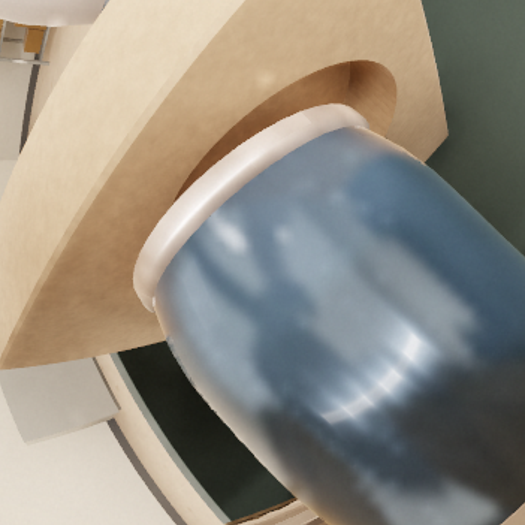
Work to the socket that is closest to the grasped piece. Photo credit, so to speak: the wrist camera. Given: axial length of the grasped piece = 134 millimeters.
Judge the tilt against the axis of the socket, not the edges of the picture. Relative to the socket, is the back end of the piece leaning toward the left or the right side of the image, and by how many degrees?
Toward the right side, 3 degrees

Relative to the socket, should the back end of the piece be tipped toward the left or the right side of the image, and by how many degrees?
Toward the left side, 3 degrees

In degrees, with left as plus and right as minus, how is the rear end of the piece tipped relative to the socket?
-3°

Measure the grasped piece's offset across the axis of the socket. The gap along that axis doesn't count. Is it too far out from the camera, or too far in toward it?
Too far in toward the camera, 3.5 mm.

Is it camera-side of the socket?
Yes.

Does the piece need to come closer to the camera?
No.

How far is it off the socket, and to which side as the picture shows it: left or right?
9.4 mm to the left

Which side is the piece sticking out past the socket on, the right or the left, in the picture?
left

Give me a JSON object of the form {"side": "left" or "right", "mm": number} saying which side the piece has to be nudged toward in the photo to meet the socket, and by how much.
{"side": "right", "mm": 9.4}

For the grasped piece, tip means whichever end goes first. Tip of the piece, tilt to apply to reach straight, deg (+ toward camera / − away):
-3°

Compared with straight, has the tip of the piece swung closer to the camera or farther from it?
closer

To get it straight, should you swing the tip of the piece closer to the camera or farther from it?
farther
